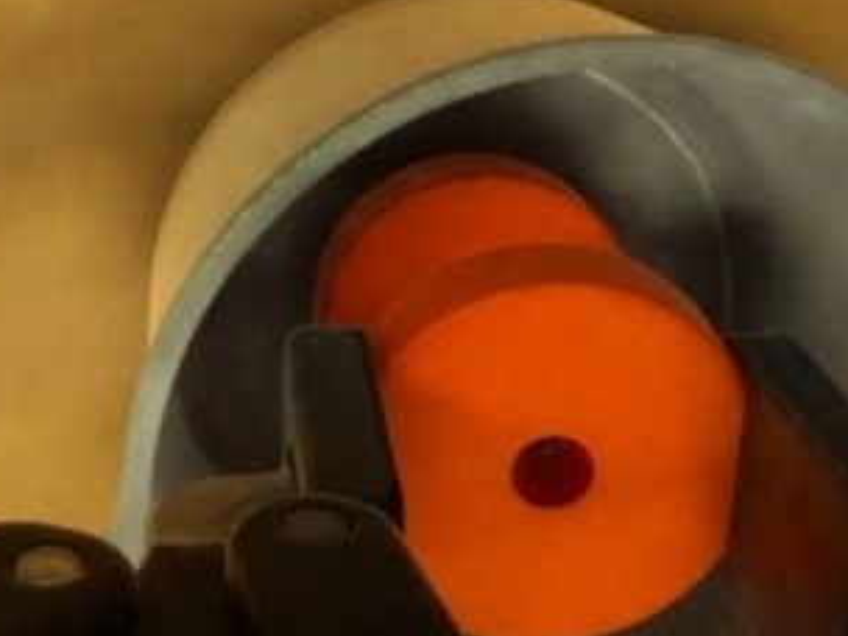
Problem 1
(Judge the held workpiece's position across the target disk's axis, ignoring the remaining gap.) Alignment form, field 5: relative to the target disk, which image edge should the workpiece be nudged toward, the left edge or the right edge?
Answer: Right edge
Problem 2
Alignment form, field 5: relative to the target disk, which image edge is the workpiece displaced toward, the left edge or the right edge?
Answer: Left edge
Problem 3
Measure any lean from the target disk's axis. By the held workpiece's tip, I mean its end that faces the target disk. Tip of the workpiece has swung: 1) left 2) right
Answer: 2
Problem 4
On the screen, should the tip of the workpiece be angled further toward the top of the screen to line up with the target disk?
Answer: No
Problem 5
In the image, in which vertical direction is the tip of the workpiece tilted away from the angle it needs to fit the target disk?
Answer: Up
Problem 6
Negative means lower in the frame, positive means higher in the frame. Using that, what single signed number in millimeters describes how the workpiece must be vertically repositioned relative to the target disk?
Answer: -6.2 mm
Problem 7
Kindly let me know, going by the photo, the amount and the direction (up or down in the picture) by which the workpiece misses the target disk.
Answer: Up, 6.2 mm
